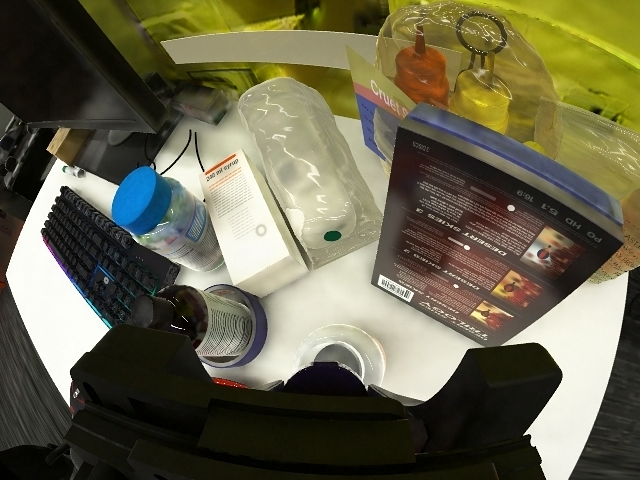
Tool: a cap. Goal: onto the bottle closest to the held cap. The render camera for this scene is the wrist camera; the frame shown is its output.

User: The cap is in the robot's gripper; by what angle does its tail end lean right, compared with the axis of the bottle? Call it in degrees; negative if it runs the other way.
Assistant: 11.7
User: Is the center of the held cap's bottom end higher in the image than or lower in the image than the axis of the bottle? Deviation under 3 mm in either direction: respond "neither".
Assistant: Lower
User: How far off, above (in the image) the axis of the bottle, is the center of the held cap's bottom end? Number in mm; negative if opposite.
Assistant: -15.3
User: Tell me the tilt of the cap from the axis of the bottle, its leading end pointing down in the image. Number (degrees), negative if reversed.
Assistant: -4.6
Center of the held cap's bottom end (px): (324, 400)
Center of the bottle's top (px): (329, 372)
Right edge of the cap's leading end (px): (367, 398)
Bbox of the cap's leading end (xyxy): [282, 360, 367, 438]
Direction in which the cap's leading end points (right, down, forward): [0.03, 0.27, 0.96]
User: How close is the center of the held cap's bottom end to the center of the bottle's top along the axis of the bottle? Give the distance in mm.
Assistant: Unclear from nearly end-on: roughly 5 to 25 mm. A look from the side would help.
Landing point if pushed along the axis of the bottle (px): (329, 396)
